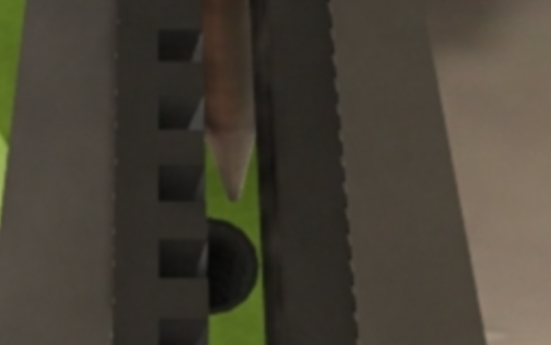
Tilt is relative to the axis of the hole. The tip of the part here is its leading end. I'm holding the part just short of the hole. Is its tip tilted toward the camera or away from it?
Toward the camera.
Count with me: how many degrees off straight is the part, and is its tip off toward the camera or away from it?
5 degrees, toward the camera.
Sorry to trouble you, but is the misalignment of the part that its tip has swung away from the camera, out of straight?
No
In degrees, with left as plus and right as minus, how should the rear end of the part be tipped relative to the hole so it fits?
-5°
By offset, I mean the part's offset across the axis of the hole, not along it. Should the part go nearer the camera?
Yes
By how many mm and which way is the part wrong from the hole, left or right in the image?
0.8 mm right
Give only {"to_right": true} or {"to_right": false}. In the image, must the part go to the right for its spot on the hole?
{"to_right": false}
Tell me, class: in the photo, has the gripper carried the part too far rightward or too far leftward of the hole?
It has carried it too far rightward.
